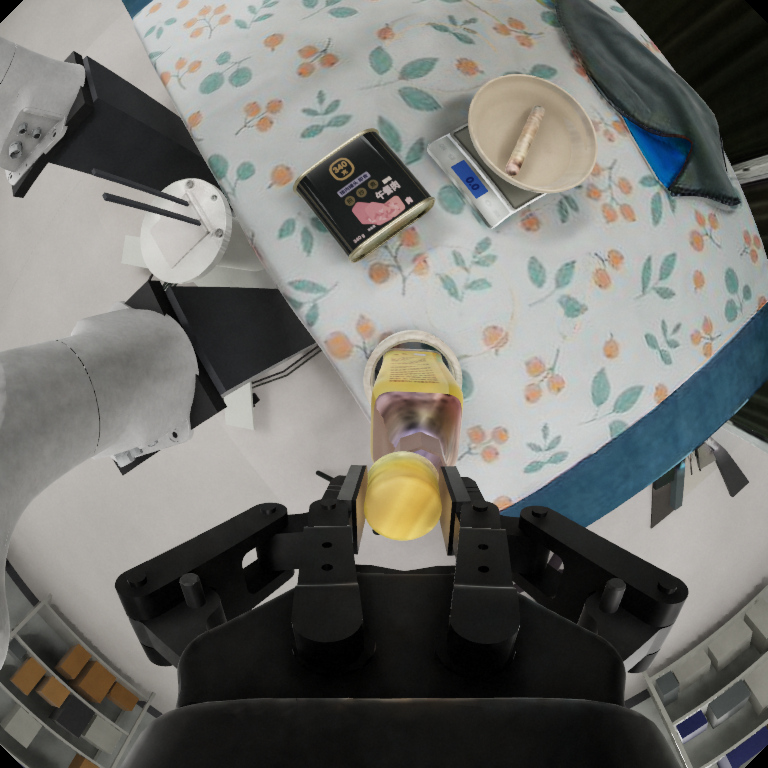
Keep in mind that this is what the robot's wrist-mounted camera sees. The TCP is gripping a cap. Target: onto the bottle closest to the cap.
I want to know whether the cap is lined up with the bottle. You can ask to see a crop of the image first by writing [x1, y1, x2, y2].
[310, 390, 470, 550]
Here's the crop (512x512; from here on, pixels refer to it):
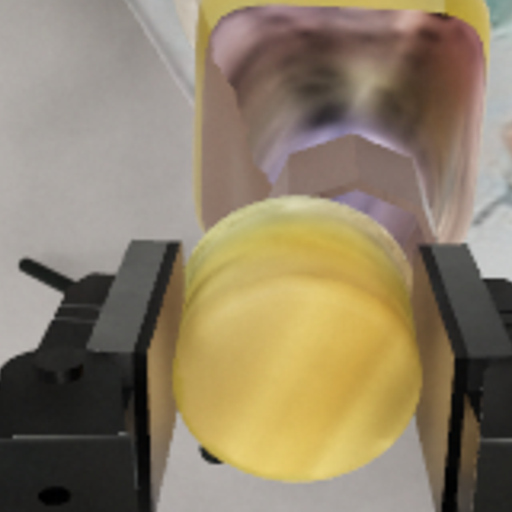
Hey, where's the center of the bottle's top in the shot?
[351, 265]
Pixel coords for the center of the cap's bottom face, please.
[297, 301]
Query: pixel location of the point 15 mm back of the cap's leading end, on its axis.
[297, 360]
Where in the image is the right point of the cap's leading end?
[415, 295]
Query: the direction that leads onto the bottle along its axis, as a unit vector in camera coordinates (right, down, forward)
[0.05, -0.23, 0.97]
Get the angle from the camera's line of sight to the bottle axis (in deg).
28
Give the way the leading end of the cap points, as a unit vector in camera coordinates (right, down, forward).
[0.04, -0.25, 0.97]
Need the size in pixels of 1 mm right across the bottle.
7.0
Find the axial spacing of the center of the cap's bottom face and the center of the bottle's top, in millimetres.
7
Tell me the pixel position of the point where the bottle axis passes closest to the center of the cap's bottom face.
[353, 289]
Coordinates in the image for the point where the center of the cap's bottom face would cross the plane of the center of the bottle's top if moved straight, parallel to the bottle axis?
[297, 277]
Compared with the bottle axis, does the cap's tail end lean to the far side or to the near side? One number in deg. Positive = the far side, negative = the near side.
1
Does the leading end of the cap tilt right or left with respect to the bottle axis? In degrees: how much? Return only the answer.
0 degrees
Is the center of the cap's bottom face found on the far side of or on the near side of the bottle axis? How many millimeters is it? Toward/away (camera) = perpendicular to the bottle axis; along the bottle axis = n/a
2 mm to the far side
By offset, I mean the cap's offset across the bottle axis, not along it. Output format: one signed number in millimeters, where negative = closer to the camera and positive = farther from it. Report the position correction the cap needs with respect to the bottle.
-2
